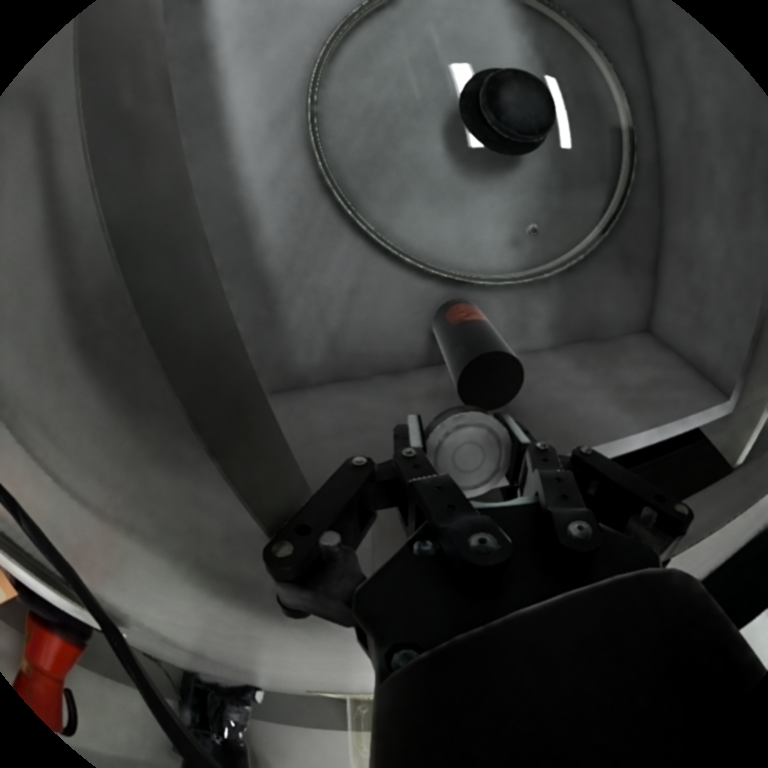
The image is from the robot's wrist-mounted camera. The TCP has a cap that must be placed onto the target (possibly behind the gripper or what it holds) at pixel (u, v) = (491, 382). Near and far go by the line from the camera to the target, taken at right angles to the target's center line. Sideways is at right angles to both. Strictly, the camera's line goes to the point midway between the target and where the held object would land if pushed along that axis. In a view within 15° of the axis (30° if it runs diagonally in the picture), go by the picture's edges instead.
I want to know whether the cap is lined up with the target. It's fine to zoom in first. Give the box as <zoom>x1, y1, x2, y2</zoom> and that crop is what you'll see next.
<zoom>310, 280, 560, 530</zoom>
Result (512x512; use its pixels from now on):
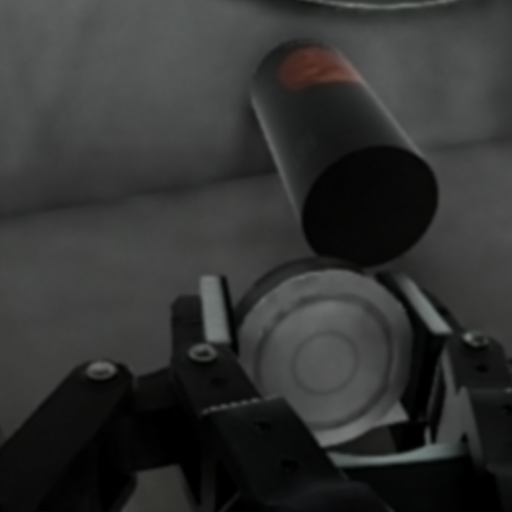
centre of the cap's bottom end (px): x=312, y=342
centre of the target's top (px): x=371, y=210
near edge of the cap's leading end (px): x=273, y=268
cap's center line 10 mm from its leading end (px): x=322, y=358
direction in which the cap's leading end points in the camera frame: [0.01, -0.17, 0.99]

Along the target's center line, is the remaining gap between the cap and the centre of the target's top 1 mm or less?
no
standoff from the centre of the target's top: 40 mm
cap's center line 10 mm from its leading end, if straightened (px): x=322, y=374
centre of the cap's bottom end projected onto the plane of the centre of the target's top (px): x=281, y=241

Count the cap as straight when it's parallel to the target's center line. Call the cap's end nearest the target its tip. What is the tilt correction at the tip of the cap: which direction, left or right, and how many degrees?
Right, 8.2°

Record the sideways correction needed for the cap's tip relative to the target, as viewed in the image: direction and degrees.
Right, 8.2°

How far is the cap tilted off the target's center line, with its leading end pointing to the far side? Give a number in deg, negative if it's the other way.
22.1

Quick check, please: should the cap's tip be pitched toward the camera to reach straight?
Yes
